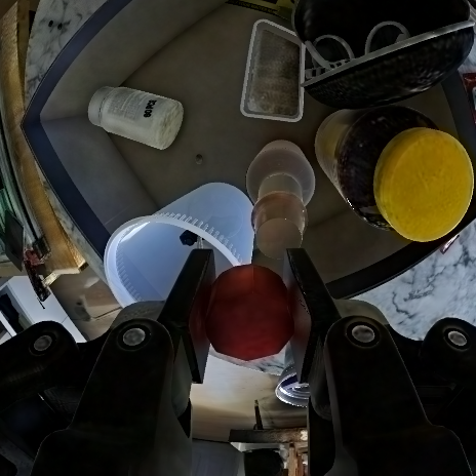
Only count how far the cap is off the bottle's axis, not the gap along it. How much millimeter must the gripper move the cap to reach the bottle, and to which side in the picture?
7.5 mm to the right
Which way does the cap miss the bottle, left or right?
left
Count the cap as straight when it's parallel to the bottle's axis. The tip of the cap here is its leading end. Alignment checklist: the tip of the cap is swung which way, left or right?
left
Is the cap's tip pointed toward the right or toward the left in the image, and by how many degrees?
Toward the left, 8°
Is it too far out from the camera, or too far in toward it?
Too far out from the camera, 7.2 mm.
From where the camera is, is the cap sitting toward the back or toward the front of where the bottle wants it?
back
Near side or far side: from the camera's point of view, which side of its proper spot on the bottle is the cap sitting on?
Far side
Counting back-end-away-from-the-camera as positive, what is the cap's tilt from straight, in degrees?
-6 degrees
